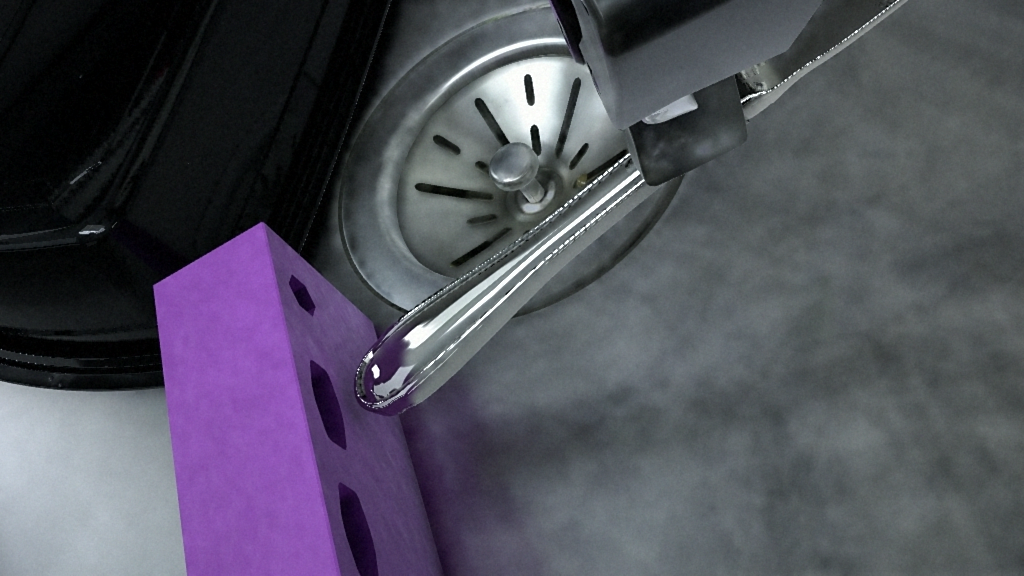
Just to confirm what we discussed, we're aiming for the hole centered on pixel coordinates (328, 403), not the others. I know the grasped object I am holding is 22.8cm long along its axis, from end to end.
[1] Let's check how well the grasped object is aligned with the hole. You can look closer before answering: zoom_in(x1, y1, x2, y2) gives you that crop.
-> zoom_in(220, 130, 630, 540)
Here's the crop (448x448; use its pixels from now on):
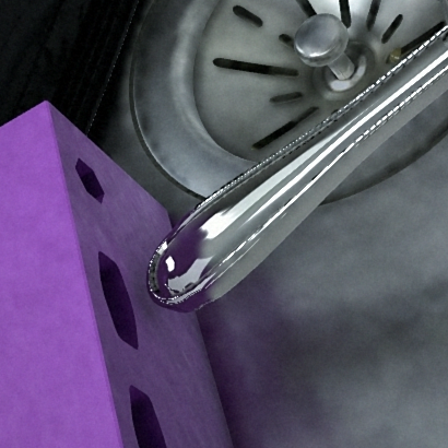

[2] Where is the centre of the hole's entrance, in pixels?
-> [118, 299]

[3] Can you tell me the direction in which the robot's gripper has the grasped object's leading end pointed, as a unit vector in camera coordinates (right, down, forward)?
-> [-0.71, 0.57, 0.41]

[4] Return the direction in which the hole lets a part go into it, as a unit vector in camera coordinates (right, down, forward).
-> [-0.87, 0.48, 0.15]

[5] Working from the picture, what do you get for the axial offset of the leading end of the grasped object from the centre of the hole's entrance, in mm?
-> 3.0 mm

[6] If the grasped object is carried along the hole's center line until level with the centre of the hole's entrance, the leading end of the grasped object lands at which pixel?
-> [144, 299]

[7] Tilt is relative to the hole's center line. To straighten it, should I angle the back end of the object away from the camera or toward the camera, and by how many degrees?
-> Away from the camera, 16.1 degrees

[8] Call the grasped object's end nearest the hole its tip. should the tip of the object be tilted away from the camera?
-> no

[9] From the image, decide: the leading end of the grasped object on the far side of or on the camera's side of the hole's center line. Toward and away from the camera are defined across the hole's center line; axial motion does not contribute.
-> Far side

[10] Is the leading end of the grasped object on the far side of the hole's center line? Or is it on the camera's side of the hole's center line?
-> Far side

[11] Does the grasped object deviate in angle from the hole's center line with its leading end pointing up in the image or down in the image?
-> Down

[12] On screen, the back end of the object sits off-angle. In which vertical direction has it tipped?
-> Up
